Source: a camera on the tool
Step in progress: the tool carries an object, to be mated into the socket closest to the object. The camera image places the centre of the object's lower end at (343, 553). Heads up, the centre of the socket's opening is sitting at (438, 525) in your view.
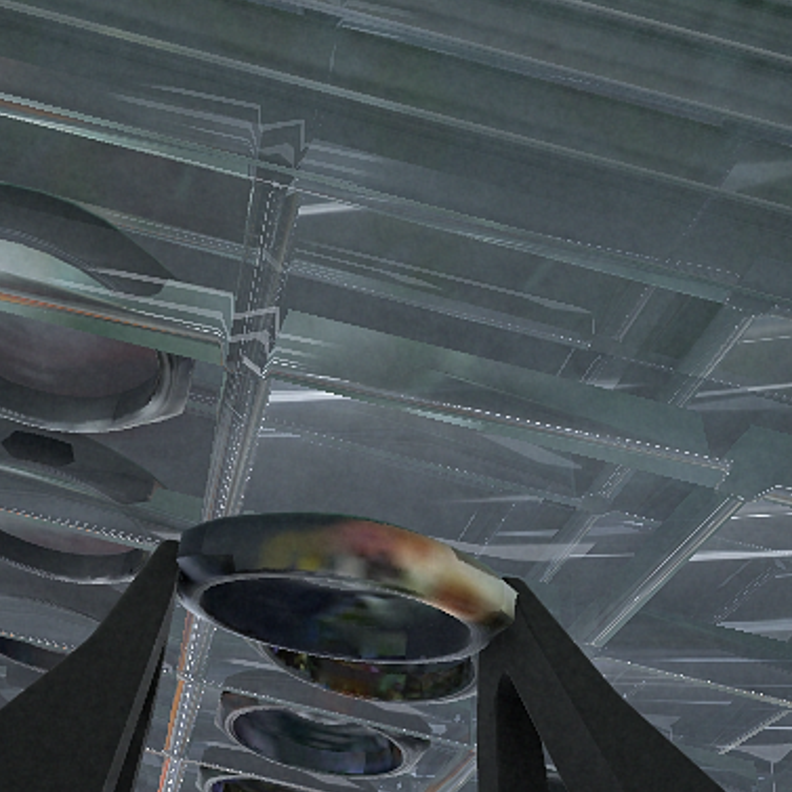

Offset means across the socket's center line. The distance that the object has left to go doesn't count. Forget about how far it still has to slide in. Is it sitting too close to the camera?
No

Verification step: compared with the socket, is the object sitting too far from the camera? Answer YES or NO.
YES
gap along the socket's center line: 0.69 cm
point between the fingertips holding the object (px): (337, 587)
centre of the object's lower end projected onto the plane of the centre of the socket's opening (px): (351, 516)

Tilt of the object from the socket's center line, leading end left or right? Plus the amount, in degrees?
left, 3°

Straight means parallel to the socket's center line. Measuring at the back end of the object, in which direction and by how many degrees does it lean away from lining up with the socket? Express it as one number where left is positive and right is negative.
-3°

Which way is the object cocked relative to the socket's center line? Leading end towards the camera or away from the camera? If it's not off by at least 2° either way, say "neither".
towards

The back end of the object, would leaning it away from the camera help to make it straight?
No

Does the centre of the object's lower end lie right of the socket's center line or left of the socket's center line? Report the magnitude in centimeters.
left, 1.39 cm
